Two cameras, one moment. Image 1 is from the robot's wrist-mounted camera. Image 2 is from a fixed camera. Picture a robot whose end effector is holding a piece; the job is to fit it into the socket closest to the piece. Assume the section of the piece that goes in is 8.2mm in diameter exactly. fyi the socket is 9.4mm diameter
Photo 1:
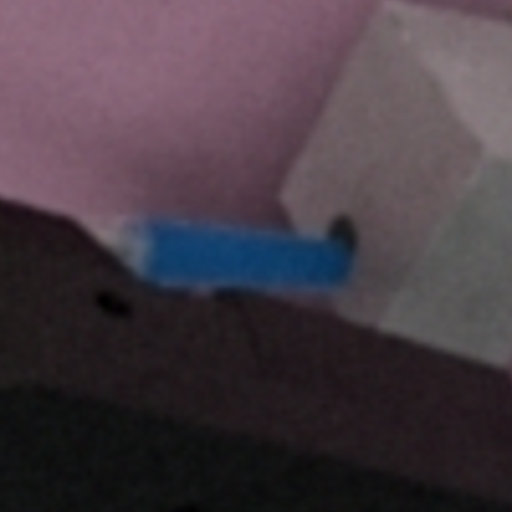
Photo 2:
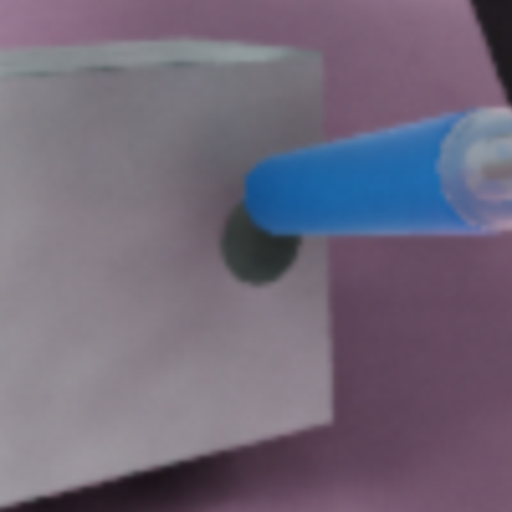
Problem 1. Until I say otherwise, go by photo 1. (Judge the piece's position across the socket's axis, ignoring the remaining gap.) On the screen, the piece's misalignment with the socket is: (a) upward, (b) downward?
(b) downward
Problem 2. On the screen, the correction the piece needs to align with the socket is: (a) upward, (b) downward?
(a) upward
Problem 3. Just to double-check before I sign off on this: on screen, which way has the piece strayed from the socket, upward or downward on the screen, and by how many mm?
Downward, 3.5 mm
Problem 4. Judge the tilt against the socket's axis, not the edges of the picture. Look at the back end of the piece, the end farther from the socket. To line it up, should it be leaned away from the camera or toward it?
Away
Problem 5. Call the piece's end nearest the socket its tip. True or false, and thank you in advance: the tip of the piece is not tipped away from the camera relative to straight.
False
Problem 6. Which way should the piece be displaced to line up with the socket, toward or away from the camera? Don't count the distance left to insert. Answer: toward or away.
away
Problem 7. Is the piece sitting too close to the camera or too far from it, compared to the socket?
Too close
